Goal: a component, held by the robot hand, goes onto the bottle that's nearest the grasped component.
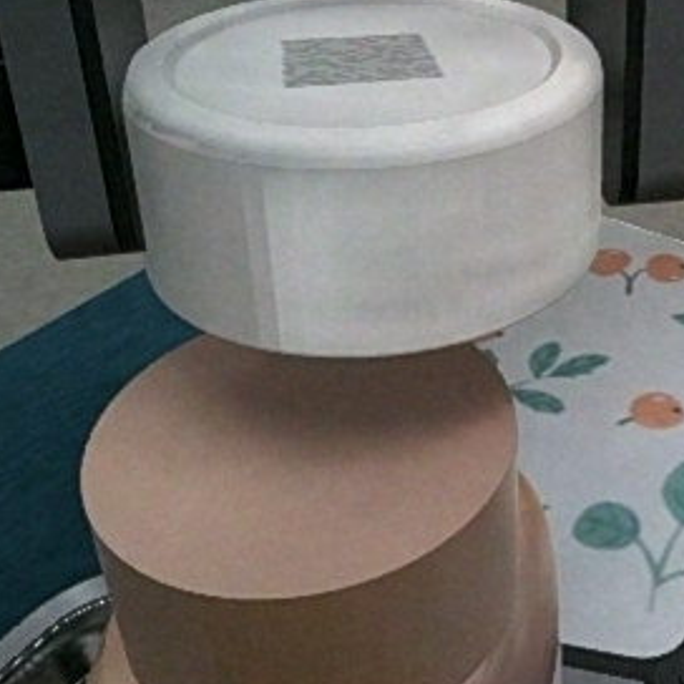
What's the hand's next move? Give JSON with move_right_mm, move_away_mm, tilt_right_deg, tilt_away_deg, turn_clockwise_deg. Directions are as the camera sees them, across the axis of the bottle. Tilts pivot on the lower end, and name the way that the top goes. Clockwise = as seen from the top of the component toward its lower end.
{"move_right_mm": -8.4, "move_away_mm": -13.0, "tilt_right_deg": -1, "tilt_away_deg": -3, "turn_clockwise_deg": 0}
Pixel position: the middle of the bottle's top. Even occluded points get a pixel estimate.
(305, 428)
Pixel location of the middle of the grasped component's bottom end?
(380, 232)
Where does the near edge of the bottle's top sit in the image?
(314, 596)
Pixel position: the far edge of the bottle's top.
(299, 306)
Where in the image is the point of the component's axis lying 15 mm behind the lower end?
(369, 82)
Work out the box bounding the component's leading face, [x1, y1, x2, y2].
[146, 141, 599, 361]
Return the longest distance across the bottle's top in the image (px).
443 px
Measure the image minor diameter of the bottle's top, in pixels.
282 px
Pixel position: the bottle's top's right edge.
(515, 397)
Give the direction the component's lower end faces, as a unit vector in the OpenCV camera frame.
[-0.02, 0.89, 0.45]
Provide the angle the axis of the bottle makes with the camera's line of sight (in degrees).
50°
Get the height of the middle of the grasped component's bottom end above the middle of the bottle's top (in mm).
11.2 mm
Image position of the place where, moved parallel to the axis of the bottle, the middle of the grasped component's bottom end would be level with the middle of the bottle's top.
(388, 328)
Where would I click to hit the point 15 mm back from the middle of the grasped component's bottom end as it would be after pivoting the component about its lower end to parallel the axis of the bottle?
(368, 85)
